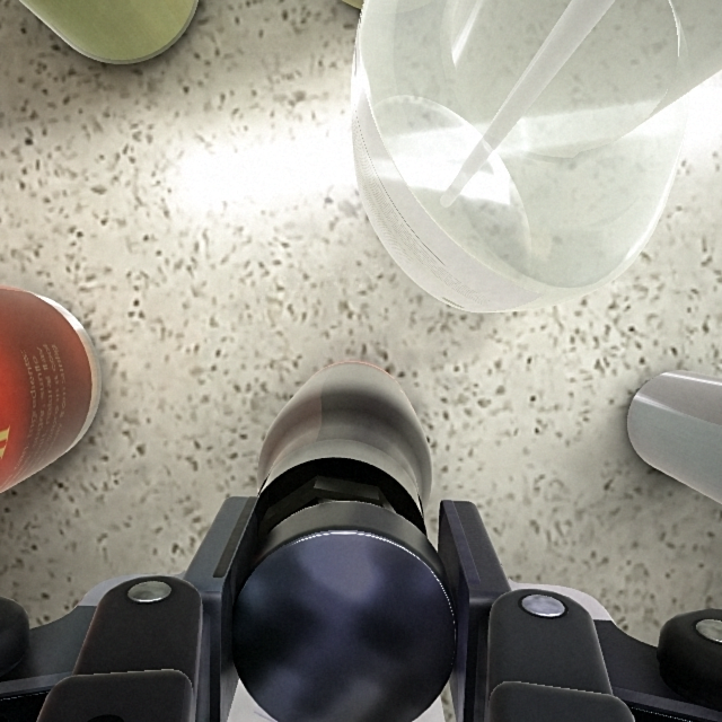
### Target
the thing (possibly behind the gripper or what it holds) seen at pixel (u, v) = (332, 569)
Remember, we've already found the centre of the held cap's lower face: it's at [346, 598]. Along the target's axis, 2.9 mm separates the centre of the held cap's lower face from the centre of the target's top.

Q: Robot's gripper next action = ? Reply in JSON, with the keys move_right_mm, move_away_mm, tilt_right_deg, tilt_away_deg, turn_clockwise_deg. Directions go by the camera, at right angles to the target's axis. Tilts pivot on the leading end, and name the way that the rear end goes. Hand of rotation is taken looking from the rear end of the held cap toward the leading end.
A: {"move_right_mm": -2.7, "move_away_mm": -3.3, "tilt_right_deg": 0, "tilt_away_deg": -4, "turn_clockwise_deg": 0}
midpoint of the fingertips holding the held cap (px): [348, 551]
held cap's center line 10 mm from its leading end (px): [344, 630]
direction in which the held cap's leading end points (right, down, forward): [0.01, -0.13, 0.99]
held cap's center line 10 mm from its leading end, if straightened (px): [344, 626]
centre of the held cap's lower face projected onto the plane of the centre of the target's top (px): [346, 591]
